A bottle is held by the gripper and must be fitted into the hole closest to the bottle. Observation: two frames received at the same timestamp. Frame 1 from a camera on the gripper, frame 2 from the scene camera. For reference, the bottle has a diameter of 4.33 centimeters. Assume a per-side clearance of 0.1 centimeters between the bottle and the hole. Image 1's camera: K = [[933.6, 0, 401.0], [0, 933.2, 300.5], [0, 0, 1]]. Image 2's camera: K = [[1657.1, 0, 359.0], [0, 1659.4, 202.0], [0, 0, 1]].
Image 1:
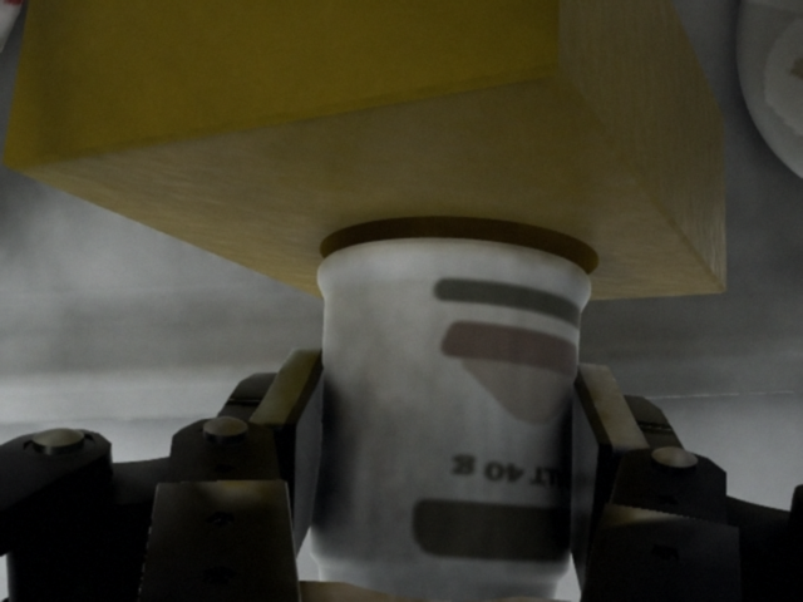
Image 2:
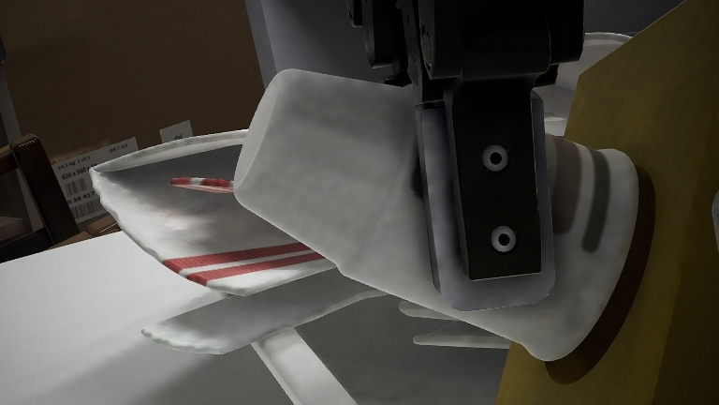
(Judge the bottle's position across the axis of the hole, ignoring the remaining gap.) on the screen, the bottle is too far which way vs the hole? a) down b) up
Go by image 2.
b
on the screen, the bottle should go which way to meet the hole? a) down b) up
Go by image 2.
a
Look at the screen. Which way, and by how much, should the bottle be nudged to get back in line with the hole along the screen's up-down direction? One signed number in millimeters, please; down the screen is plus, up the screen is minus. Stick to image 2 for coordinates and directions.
+2 mm
